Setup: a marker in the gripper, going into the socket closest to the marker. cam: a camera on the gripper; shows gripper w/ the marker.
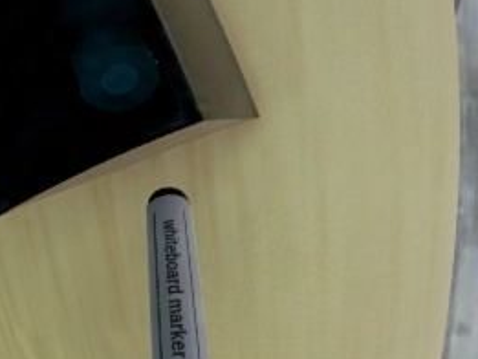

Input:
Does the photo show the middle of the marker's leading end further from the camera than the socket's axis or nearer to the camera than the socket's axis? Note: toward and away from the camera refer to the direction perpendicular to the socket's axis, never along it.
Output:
Further
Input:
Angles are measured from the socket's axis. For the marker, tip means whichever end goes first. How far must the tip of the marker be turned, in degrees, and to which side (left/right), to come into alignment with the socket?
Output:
10 degrees, left
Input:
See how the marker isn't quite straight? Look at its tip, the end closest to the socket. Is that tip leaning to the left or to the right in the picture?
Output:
Right
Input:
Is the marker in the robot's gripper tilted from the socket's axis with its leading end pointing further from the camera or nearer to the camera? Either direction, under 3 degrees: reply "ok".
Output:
Further
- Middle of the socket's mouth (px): [119, 79]
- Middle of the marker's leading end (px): [168, 200]
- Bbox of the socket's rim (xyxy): [101, 63, 137, 94]
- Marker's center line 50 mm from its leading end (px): [176, 304]
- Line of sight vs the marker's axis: 39 degrees
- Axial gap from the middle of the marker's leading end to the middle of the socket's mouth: 87.2 mm
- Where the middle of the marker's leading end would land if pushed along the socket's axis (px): [122, 90]
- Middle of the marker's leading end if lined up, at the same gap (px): [166, 188]
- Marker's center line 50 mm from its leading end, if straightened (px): [209, 306]
